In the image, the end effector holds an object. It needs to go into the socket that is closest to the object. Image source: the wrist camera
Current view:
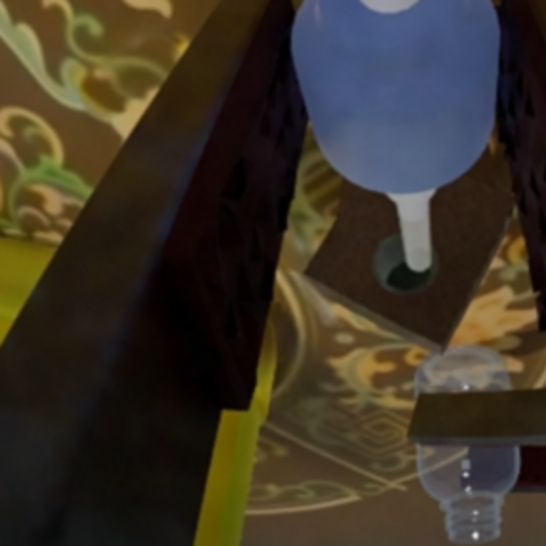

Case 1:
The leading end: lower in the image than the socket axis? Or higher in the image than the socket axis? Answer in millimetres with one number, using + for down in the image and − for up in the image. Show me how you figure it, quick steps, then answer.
Leading end at (419, 259), socket at (405, 263)
Gap along the axis ≈ 0.7 mm
Pushed straight in, it lands at (419, 260)
Its miss has a component of 3.0 px up in the image
Scale that way ≈ 5.06 px/mm
Offset = 3.0 / 5.06 = 0.6 mm
=> -0.6
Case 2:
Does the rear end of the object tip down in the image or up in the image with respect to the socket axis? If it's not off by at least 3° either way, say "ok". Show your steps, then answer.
Leading end at (419, 259)
50 mm back along its center line: (406, 140)
If it were straight, that would be at (406, 171)
The difference has a component of 31.8 px up in the image
At about 7.68 px/mm, that's 31.8 / 7.68 = 4.1 mm
Its rear end leans asin(4.1 / 50) = 5° that way, so its leading end points down in the image
=> Up
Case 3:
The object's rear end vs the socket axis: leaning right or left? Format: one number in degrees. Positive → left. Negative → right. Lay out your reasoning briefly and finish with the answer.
Leading end at (419, 259)
50 mm back along its center line: (406, 140)
If it were straight, that would be at (406, 171)
The difference has a component of 0.5 px left
At about 8.35 px/mm, that's 0.5 / 8.35 = 0.1 mm
Its rear end leans asin(0.1 / 50) = 0° that way
=> 0
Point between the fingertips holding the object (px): (399, 56)
